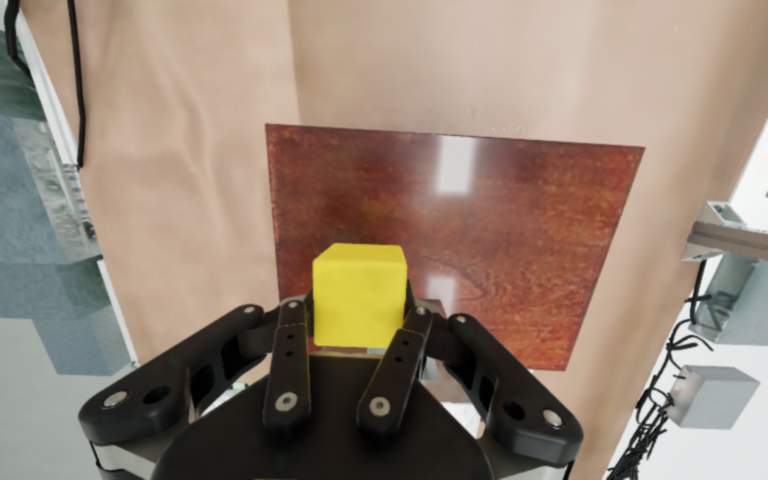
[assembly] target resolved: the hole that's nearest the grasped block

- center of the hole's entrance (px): (400, 350)
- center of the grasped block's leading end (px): (362, 325)
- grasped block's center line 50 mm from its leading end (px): (363, 251)
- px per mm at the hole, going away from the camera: 0.9
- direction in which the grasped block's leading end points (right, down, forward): [-0.04, 0.99, 0.16]
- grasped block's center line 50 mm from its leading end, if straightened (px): (363, 254)
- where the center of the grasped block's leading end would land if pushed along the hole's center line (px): (361, 368)

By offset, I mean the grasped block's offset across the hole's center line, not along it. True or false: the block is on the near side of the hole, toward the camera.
True

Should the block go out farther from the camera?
Yes

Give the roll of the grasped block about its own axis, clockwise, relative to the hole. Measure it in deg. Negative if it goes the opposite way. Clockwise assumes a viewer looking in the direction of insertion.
0

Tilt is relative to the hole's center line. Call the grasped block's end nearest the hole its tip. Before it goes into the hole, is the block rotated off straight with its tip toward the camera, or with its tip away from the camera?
It's rotated with its tip toward the camera.

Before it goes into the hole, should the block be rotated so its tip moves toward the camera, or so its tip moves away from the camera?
It should be rotated so its tip moves away from the camera.

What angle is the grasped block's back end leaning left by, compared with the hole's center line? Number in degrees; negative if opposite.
0
